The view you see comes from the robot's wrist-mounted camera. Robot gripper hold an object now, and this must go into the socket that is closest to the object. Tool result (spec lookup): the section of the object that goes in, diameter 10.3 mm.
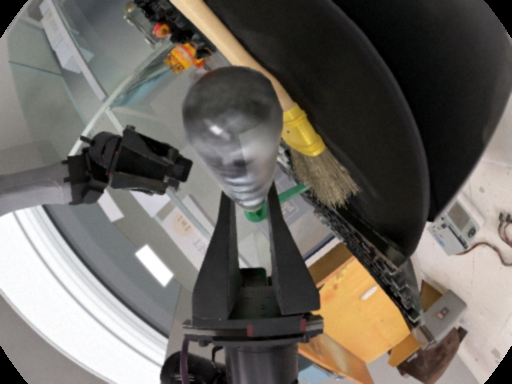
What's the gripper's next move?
Tilt the object's tail end 11° to the left and 9° toward the bottom of the picture, pivoting on its leading end. Then slide it straight in.
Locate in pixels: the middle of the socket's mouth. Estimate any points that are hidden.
(255, 210)
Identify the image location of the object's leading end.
(254, 210)
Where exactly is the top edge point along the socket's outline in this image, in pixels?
(255, 203)
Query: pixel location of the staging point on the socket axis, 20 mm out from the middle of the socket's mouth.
(250, 210)
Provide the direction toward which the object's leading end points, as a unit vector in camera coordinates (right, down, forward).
[0.03, 0.25, 0.97]
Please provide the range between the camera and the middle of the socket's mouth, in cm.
19.0 cm
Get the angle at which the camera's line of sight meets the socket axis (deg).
13°
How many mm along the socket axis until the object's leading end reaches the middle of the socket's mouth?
Can't tell exactly from nearly end-on: about 0 to 19 mm. A side view would settle it.
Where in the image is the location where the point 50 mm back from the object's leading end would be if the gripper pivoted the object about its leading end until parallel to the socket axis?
(237, 210)
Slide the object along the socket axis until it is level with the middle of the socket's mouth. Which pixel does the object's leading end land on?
(255, 210)
